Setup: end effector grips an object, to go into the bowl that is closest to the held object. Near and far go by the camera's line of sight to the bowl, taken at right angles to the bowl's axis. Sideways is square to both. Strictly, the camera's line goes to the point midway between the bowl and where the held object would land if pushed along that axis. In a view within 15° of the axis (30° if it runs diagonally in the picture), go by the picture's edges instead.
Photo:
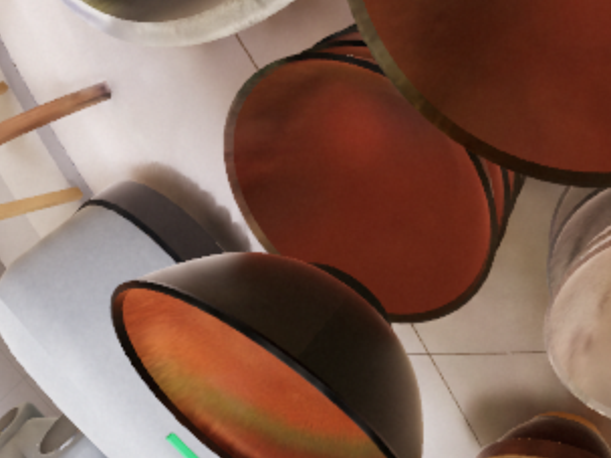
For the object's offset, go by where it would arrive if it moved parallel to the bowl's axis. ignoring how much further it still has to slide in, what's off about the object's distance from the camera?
it's too far

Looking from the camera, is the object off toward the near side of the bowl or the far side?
Far side

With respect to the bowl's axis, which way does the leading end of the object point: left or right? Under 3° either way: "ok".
ok

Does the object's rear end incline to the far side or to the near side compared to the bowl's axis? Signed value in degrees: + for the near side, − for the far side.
1

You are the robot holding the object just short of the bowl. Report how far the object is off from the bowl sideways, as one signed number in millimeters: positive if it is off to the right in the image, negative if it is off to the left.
+25 mm

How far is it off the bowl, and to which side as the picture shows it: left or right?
25 mm to the right
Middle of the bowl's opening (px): [341, 208]
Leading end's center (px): [336, 313]
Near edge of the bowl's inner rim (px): [421, 99]
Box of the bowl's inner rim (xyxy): [227, 60, 490, 320]
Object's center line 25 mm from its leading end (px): [302, 357]
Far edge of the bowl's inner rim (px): [292, 275]
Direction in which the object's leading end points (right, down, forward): [0.52, -0.57, 0.64]
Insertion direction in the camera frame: [0.53, -0.58, 0.62]
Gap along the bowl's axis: 23 mm
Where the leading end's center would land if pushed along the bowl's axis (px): [364, 277]
